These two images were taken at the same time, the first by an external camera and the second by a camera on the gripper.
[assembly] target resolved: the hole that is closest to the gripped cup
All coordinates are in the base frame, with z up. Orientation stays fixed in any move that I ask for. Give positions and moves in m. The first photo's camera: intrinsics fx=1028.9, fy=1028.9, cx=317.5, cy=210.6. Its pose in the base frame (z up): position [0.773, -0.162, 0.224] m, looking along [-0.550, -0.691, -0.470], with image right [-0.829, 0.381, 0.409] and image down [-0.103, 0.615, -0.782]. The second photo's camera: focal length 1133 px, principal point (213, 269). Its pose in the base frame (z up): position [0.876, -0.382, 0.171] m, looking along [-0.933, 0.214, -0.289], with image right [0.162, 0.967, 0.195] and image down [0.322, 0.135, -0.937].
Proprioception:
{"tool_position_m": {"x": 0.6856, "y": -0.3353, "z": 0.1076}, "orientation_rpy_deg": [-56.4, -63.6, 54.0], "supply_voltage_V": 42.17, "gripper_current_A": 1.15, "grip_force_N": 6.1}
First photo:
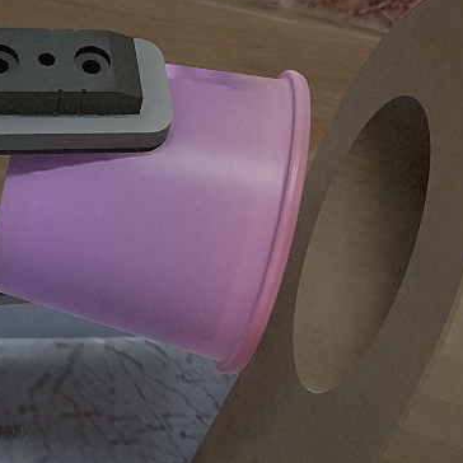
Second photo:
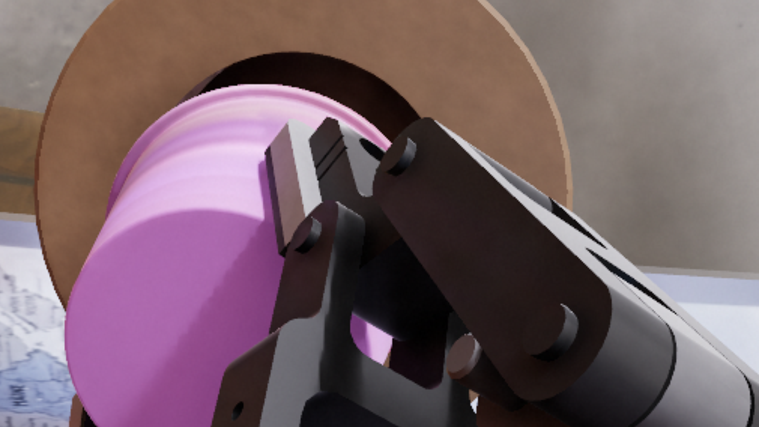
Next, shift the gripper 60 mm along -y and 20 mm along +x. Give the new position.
{"x": 0.7056, "y": -0.3953, "z": 0.1076}

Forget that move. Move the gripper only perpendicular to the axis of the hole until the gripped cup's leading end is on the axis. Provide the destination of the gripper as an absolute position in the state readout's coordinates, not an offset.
{"x": 0.6864, "y": -0.3332, "z": 0.1117}
